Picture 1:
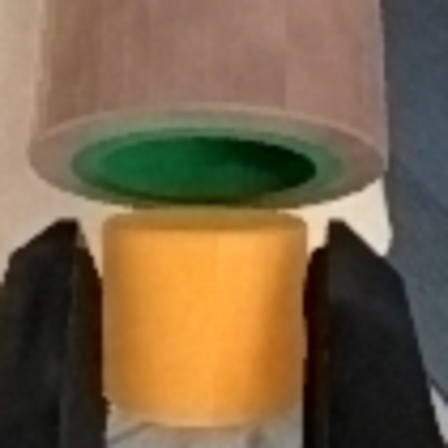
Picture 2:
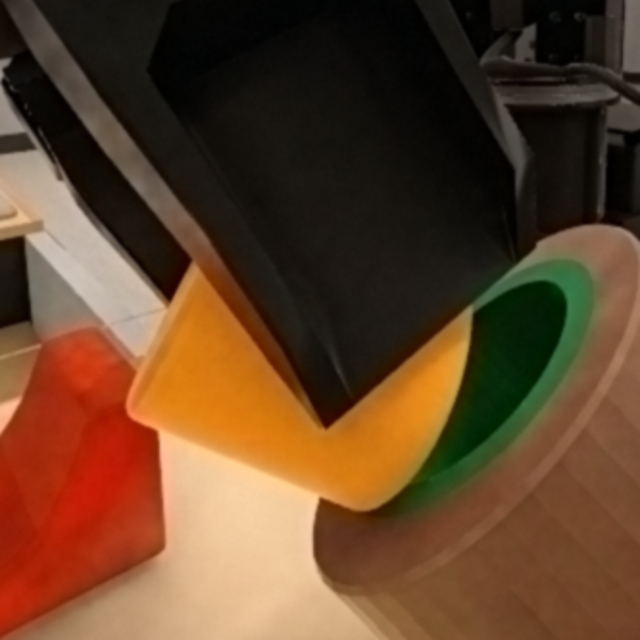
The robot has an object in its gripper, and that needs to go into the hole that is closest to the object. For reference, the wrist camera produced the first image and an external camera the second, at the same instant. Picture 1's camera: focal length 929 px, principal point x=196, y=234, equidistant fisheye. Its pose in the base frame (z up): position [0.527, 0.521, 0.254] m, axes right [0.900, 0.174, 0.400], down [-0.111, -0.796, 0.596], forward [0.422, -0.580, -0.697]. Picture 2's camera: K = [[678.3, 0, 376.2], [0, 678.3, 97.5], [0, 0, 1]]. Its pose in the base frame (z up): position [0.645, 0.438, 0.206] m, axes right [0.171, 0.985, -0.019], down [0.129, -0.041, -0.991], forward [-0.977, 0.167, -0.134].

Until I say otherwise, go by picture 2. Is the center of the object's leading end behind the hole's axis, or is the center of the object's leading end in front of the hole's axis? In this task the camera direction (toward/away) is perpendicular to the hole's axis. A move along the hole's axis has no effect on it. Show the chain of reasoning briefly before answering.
Picture 2: leading end at x=406, y=378, hole at x=466, y=375
Picture 1: leading end at x=204, y=216, hole at x=207, y=171
Let g be the gap along the axis, d the offset away from picture 2's camera, and s the offset to the right in picture 2
s ≈ -4.7 mm
In picture 2 it looks 4.1 mm out along the axis: 0.94 g + 0.35 d + 0.01 s = 4.1
In picture 1 it looks -0.3 mm across the axis (right is positive): -0.97 d + 0.23 s = -0.3
Solving: g = 4.7 mm, d = -0.8 mm
Answer: In front
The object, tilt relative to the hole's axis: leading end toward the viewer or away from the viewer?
Away
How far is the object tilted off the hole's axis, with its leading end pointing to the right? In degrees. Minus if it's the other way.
20
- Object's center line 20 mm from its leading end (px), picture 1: x=204, y=362
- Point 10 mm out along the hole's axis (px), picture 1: x=205, y=247
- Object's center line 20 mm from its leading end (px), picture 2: x=233, y=300
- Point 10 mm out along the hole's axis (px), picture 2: x=401, y=308
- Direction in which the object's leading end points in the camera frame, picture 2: [0.87, 0.46, 0.16]
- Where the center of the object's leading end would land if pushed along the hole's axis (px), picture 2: x=438, y=411
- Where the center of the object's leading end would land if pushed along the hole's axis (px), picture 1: x=204, y=181
